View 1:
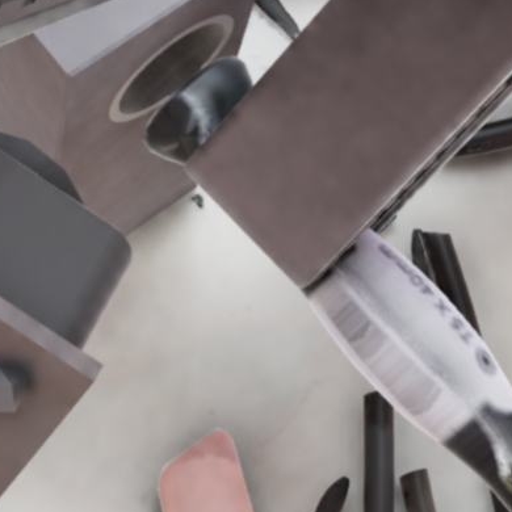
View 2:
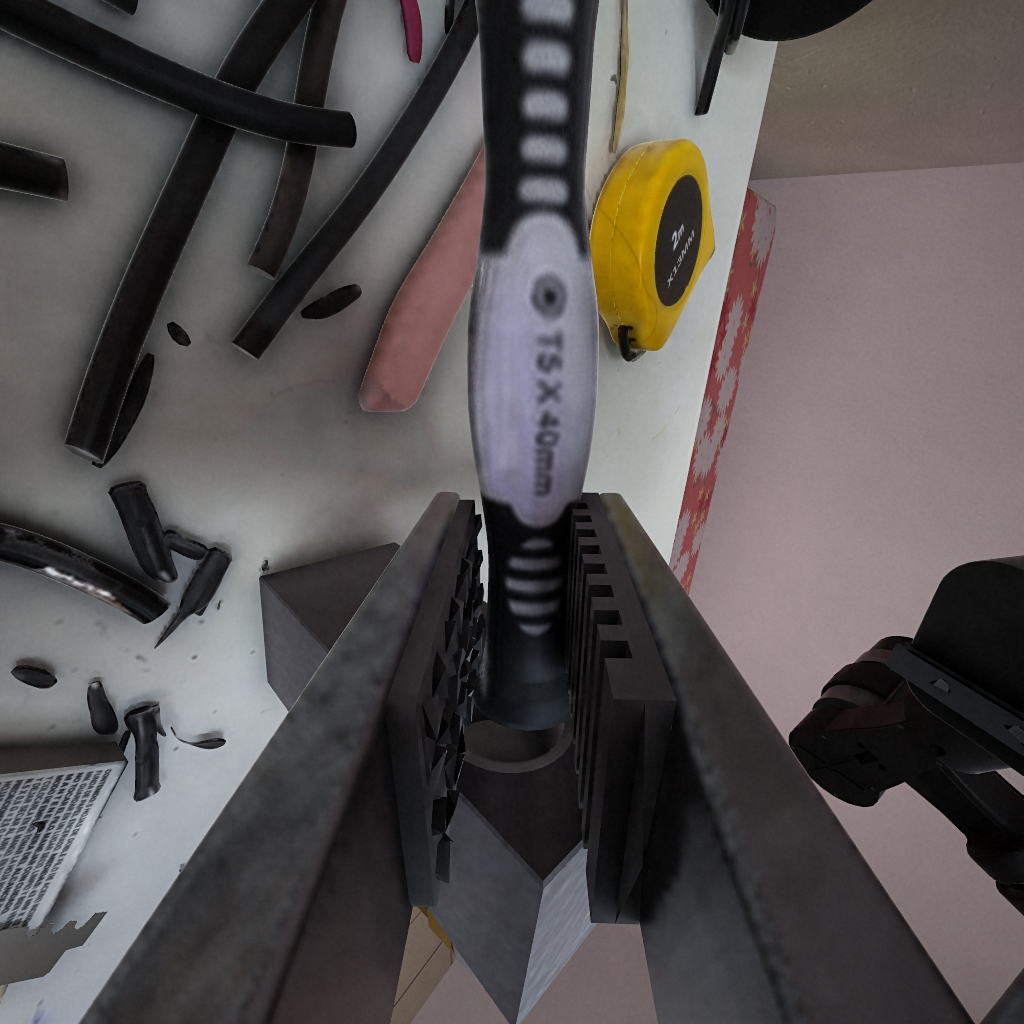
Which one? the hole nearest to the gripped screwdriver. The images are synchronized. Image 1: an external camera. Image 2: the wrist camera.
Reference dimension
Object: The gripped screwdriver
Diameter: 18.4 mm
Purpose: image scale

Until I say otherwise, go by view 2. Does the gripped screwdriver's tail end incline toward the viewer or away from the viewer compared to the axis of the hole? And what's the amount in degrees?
1 degree toward
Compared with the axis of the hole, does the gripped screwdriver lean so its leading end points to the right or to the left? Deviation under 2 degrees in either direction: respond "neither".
Right
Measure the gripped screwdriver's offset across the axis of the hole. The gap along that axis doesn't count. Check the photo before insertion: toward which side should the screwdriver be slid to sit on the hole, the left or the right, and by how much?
The left, 3 mm
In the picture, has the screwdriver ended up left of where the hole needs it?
No
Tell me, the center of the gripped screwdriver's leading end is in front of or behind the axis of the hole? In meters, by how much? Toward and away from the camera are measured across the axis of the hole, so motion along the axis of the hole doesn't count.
0.000 m
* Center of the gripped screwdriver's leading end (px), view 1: (183, 92)
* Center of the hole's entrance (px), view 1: (171, 69)
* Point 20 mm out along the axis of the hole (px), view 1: (258, 172)
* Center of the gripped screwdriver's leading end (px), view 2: (528, 693)
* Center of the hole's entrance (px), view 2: (505, 712)
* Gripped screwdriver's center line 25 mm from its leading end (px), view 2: (530, 549)
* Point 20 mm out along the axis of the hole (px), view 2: (519, 606)
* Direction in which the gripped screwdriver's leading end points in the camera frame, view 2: [0.00, 0.93, 0.36]
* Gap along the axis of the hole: 0.005 m
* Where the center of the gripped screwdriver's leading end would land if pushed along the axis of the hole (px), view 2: (524, 716)
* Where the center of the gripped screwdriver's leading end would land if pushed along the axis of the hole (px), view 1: (163, 68)
